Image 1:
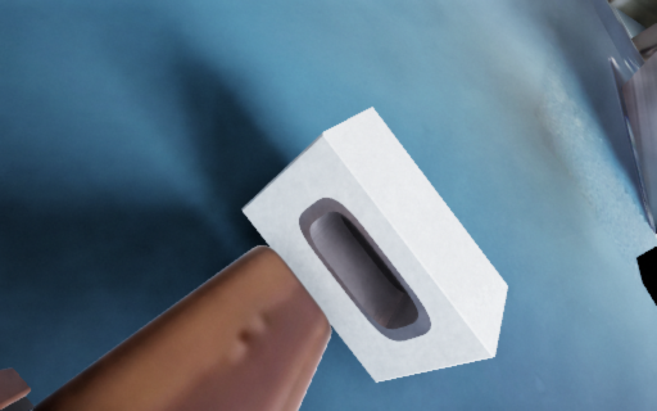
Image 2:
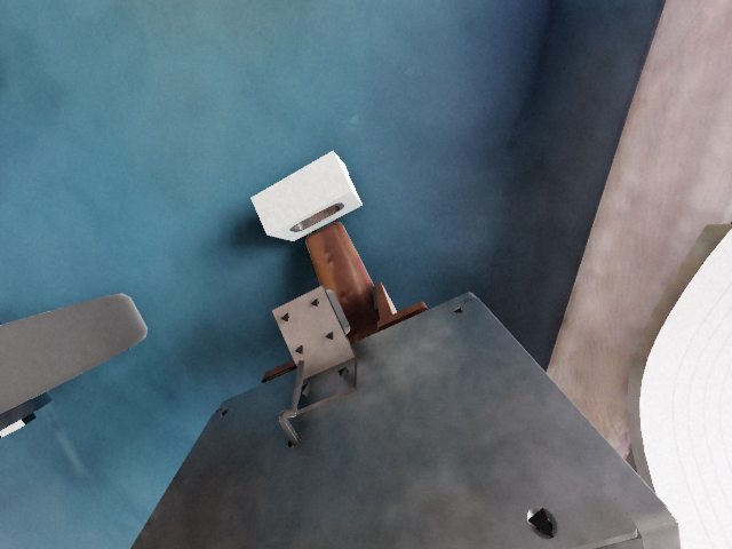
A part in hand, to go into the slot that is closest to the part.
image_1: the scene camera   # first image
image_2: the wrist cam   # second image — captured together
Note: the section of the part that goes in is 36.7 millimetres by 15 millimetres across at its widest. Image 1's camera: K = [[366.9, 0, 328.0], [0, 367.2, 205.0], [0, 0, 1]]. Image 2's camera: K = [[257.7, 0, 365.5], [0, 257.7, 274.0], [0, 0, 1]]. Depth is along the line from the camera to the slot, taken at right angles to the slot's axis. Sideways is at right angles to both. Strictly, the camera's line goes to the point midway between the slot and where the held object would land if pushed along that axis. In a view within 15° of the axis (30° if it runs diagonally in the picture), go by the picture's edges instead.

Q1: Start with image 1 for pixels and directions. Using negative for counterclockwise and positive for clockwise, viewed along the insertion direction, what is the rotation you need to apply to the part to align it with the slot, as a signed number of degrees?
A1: -2°
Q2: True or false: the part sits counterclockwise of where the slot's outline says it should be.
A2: False.
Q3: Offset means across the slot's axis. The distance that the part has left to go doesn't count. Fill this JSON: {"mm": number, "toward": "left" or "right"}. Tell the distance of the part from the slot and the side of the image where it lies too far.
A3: {"mm": 12.1, "toward": "left"}
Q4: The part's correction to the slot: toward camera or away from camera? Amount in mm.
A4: Toward camera, 22.5 mm.
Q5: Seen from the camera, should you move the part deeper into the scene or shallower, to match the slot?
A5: Shallower
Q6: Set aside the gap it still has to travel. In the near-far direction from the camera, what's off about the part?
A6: It's too far from the camera.
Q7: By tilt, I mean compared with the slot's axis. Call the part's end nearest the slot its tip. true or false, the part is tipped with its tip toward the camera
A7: false
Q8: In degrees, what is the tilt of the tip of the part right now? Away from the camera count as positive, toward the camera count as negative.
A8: +11°
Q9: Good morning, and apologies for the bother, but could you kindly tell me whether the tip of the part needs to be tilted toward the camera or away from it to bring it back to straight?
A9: Toward
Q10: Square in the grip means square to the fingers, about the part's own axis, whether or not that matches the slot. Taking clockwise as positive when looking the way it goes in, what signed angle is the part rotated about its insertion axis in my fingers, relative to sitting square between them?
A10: 2°
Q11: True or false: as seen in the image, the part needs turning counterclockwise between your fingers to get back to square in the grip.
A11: True
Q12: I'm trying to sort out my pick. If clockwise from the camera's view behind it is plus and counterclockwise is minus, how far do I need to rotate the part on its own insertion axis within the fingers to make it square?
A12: -2°
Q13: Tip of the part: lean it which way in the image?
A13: Right
